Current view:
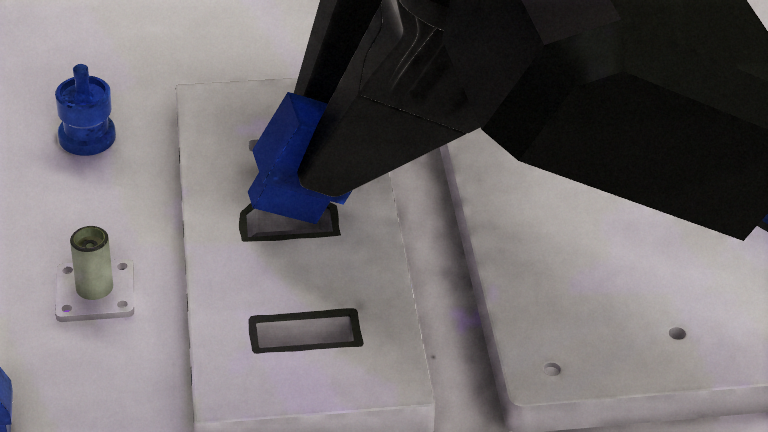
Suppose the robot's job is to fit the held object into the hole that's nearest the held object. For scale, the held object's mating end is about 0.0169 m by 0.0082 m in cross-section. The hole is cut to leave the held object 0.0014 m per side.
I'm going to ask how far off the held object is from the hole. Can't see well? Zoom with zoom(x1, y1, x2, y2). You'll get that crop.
zoom(190, 130, 360, 300)
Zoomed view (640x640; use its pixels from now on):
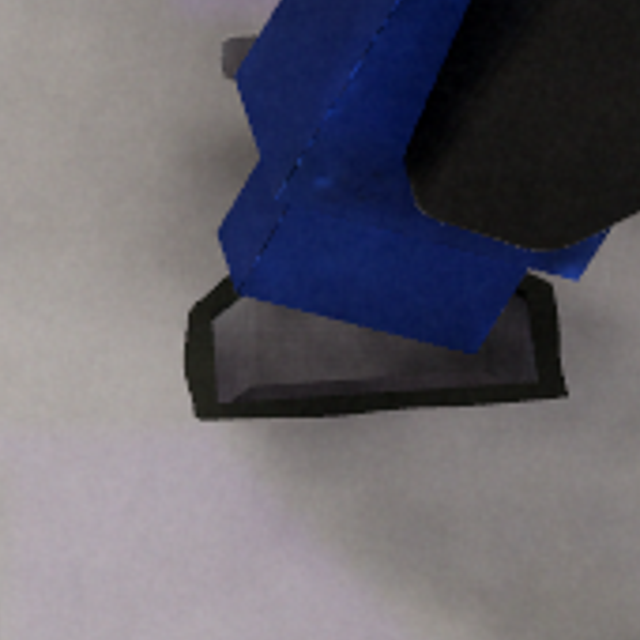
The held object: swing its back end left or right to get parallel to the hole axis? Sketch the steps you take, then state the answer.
Leading end at [342, 283]
10 mm back along its center line: [417, 162]
If it were straight, that would be at [339, 158]
The difference has a component of 77.6 px right
At about 16.57 px/mm, that's 77.6 / 16.57 = 4.7 mm
Its back end leans asin(4.7 / 10) = 28° that way, so its leading end points left
=> left
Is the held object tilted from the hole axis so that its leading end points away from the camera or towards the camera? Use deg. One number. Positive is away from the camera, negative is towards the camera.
-6
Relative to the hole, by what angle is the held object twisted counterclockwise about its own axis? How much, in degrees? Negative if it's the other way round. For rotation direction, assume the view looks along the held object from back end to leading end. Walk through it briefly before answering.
Across its leading end, its midline runs from [222, 252] to [461, 313]
Matched to the hole, that would run from [219, 240] to [464, 325]
So it's rolled about 8° counterclockwise
=> +8
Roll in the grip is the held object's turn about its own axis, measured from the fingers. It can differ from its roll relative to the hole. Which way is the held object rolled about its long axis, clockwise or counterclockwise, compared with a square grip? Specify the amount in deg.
counterclockwise, 1 degree
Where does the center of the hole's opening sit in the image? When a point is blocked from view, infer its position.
[372, 333]
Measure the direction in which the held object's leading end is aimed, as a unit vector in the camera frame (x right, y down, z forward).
[-0.48, 0.73, 0.49]
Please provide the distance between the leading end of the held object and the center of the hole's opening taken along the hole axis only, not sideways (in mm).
4.1 mm
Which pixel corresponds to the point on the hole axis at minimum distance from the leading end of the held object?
[371, 283]
